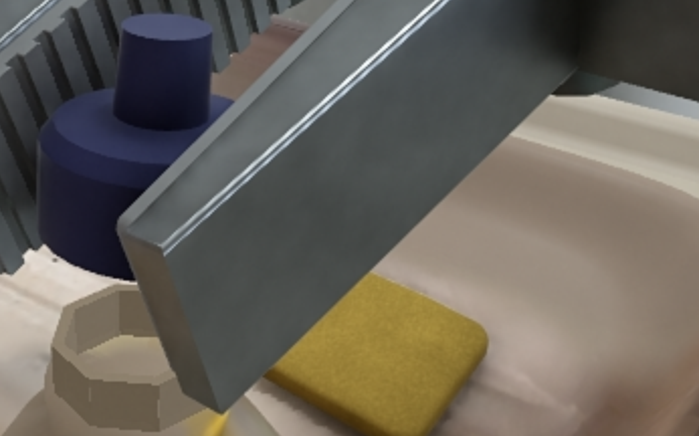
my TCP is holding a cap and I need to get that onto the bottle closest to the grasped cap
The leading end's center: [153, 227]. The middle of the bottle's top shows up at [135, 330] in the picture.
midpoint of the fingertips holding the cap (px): [64, 238]
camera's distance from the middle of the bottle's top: 13.6 cm

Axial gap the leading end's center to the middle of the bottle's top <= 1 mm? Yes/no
no
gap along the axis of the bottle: 14.9 mm
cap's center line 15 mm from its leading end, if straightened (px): [152, 100]
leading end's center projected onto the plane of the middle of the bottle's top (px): [155, 338]

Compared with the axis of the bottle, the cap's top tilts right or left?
right

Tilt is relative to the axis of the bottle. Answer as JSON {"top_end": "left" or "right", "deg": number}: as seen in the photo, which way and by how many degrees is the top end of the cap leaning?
{"top_end": "right", "deg": 4}

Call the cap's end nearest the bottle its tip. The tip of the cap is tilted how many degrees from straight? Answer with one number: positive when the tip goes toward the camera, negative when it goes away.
+6°

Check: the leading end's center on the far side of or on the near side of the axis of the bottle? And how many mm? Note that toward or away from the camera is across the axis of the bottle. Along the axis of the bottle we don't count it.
1.5 mm to the near side

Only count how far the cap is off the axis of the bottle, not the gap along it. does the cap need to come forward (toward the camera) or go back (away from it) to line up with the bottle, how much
back, 1.5 mm
